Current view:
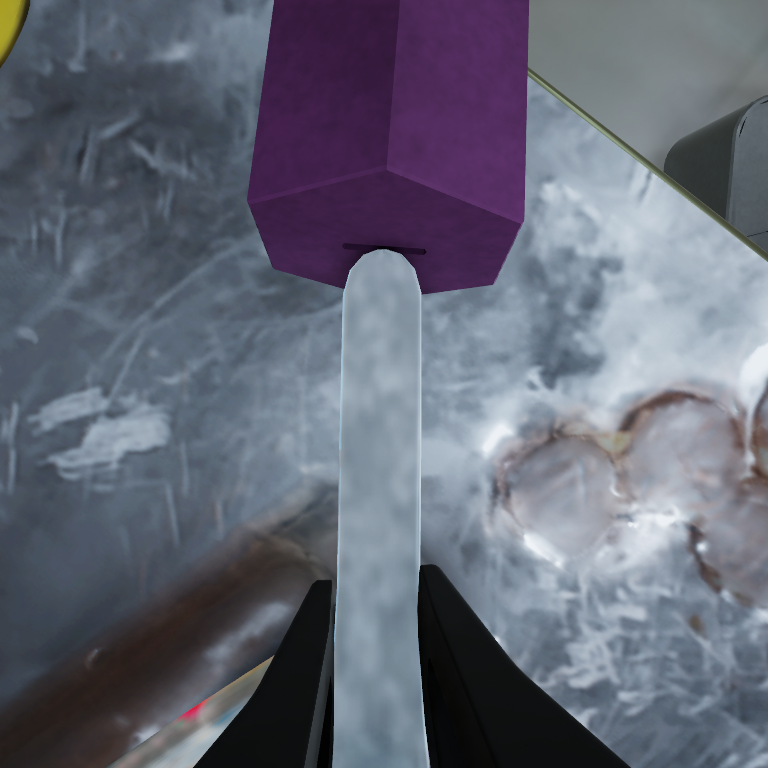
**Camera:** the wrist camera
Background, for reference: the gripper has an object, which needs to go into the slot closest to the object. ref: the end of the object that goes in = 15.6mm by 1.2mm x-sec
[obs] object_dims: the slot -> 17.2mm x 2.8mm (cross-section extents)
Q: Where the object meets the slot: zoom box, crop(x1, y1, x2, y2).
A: crop(250, 170, 610, 530)
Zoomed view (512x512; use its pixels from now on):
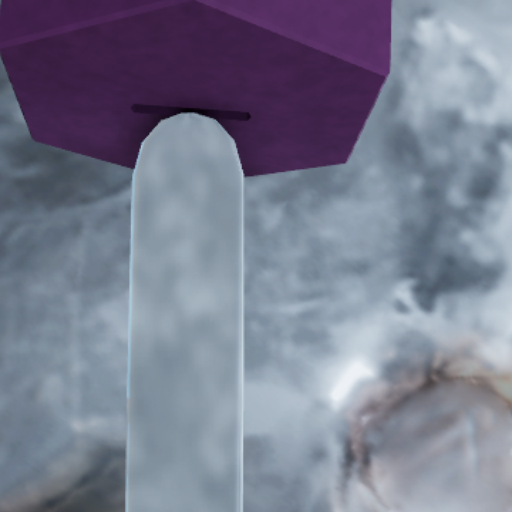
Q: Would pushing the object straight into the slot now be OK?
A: No. Tilt the object's rear end 4° to the left and 3° nearer to the camera, pivoting on its leading end. Roll it 6° clockwise, as seen from its rear end. Then guide it straight in.
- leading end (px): (188, 114)
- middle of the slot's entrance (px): (190, 112)
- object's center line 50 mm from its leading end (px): (183, 475)
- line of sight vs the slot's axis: 64°
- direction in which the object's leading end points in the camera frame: [0.01, -0.98, 0.18]
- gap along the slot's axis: 0.6 mm
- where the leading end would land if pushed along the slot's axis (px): (188, 111)
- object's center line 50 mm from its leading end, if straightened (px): (160, 474)
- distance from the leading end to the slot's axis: 0.5 mm
